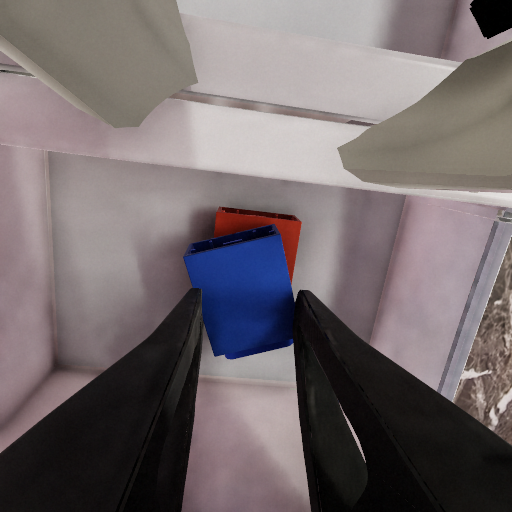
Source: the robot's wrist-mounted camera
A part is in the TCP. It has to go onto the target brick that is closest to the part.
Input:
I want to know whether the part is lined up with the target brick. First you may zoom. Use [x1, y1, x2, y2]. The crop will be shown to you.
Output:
[120, 140, 360, 380]
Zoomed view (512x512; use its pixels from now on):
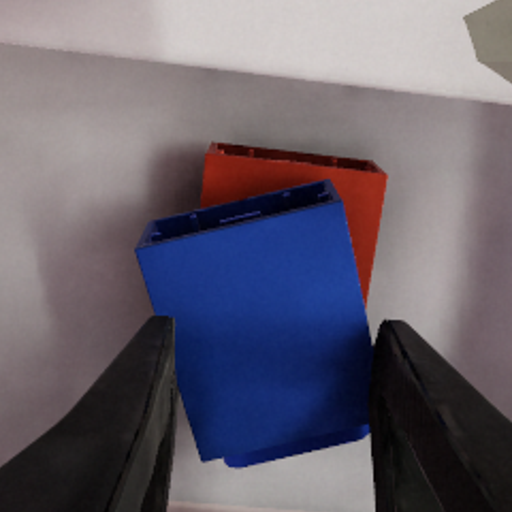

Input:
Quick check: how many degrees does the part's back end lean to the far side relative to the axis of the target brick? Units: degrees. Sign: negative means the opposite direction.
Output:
+2

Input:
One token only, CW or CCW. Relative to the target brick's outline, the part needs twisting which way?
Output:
CW

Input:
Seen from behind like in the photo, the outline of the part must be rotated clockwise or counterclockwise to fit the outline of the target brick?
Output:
clockwise

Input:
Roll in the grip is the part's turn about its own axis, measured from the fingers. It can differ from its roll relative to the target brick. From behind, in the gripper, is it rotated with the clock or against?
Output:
against

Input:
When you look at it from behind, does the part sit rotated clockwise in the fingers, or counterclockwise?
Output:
counterclockwise

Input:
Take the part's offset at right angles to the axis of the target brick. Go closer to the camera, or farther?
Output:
Closer.
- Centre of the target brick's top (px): (284, 269)
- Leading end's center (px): (265, 301)
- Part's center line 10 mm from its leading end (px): (266, 324)
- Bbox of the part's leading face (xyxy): [147, 177, 371, 412]
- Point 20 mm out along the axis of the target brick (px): (289, 310)
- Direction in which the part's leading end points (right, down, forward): [-0.06, -0.30, 0.95]
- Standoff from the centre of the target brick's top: 1.7 mm
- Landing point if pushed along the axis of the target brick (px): (264, 297)
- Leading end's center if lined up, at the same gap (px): (284, 272)
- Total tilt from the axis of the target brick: 2°
